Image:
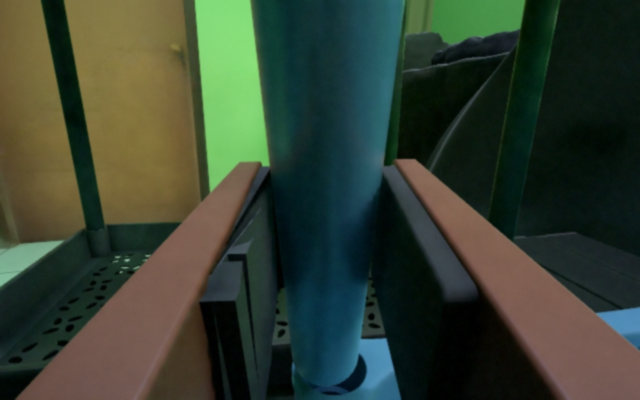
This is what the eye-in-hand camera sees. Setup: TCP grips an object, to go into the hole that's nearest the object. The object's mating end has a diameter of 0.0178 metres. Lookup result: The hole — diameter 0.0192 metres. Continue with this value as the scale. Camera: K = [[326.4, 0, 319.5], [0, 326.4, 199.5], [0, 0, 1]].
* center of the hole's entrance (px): (332, 365)
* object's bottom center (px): (325, 355)
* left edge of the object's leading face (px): (292, 353)
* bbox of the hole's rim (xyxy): [298, 341, 366, 394]
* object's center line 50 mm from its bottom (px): (326, 199)
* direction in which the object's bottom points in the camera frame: [0.00, 0.84, 0.55]
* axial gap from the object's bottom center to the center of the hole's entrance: 7 mm
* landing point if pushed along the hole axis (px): (324, 376)
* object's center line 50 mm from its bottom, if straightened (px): (330, 172)
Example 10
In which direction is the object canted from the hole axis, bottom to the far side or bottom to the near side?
far side
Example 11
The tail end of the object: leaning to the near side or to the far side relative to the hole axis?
near side
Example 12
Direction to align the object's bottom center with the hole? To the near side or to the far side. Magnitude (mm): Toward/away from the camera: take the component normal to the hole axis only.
far side, 4 mm
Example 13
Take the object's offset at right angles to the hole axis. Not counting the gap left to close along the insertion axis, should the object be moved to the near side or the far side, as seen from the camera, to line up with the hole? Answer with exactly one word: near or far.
far
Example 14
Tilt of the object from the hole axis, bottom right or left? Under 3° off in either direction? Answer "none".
none
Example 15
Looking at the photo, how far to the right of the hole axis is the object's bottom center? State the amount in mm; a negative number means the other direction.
-2
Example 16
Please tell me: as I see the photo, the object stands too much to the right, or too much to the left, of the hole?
Too much to the left
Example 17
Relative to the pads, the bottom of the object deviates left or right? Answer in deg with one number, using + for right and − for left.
0
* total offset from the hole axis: 5 mm
